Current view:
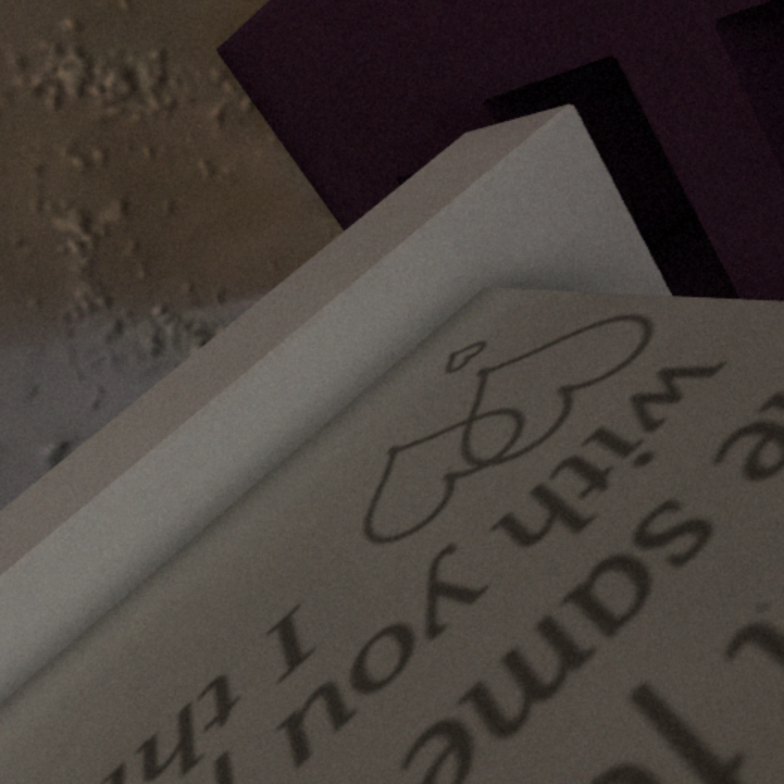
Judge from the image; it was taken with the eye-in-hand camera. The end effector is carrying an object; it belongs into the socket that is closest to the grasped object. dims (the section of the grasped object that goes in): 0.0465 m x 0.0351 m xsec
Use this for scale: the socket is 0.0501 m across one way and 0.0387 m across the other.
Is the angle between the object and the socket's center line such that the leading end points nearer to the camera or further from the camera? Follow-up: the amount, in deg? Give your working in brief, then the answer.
If it were straight, the object would be seen about 60° from end-on
It's seen about 60° from end-on
Its tail end leans 60 - 60 = 0°
=> 0°
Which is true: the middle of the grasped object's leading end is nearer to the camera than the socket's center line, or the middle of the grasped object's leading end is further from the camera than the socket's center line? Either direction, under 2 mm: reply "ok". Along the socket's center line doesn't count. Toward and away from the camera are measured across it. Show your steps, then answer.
Leading end at [574, 225], socket at [606, 198]
Gap along the axis ≈ 6.5 mm
Pushed straight in, it lands at [597, 204]
Its miss has a component of 10.4 px further from the camera
Scale that way ≈ 3.07 px/mm
Offset = 10.4 / 3.07 = 3.4 mm
=> Further
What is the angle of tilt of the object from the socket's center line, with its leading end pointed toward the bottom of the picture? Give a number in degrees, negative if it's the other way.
2
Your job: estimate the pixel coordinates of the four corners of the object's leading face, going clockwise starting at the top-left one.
[466, 130], [575, 100], [693, 329], [574, 318]
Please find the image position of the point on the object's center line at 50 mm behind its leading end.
[379, 395]
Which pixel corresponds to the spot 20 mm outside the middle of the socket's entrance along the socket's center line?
[533, 267]
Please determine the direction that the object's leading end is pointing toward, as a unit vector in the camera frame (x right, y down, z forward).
[0.74, -0.65, 0.17]
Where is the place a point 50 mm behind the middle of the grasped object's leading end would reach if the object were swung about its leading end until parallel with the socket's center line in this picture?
[386, 401]
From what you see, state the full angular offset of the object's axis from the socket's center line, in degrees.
2°
